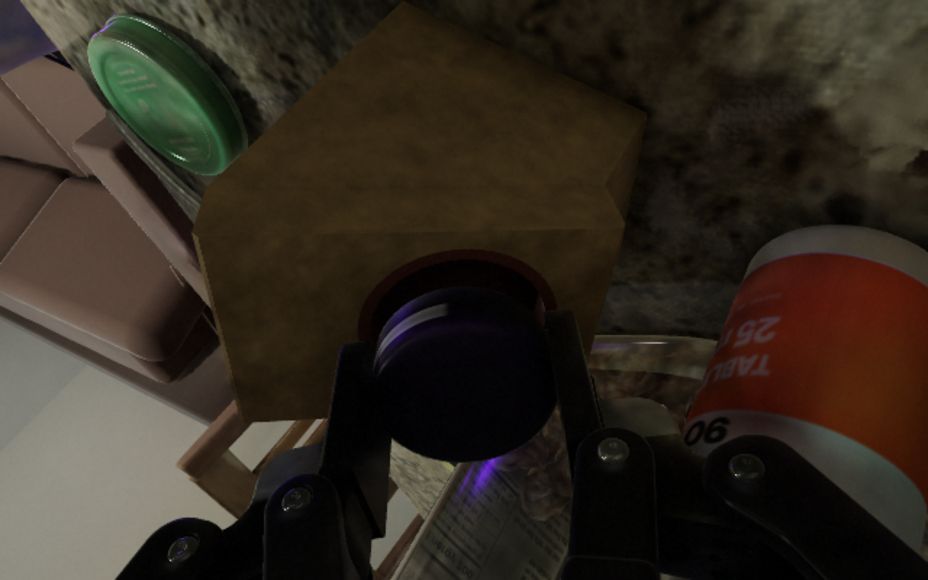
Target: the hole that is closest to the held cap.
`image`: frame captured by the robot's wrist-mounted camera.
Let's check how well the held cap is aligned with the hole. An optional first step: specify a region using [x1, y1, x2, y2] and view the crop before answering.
[320, 160, 650, 490]
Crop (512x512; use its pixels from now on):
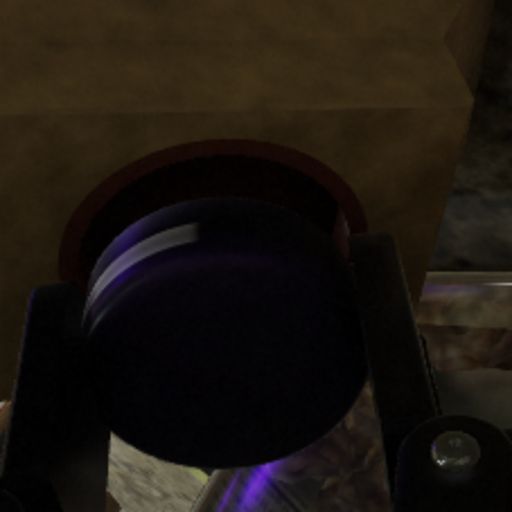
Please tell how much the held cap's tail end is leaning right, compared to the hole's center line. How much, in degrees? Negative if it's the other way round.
-4
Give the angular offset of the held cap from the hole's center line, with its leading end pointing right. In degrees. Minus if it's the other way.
4
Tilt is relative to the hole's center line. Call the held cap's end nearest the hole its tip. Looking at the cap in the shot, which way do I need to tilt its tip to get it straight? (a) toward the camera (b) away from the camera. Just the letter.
a
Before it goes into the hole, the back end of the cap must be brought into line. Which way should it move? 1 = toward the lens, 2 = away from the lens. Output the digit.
2
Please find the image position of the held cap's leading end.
(221, 306)
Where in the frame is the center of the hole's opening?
(215, 260)
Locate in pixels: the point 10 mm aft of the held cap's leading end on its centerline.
(223, 352)
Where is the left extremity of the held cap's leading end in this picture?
(88, 321)
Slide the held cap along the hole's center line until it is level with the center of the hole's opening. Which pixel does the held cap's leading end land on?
(214, 262)
